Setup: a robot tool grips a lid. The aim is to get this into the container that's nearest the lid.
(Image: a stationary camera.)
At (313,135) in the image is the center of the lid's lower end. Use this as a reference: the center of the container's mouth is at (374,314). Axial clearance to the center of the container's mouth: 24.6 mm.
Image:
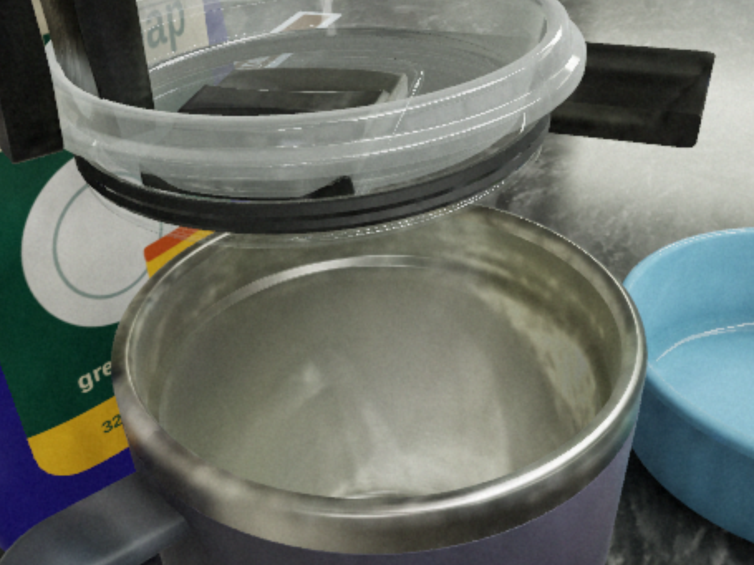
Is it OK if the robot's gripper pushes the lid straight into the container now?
No. Shift the lid 8.8 mm to the right and 20.0 mm toward the viewer. Then guide it straight in.
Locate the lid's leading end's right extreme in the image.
(538,118)
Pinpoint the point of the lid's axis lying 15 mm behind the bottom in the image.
(305,48)
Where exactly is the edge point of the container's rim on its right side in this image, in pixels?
(618,300)
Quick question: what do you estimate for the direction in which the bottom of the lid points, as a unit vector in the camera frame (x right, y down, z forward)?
[0.07, 0.81, 0.59]
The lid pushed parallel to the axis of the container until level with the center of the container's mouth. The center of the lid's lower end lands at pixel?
(322,256)
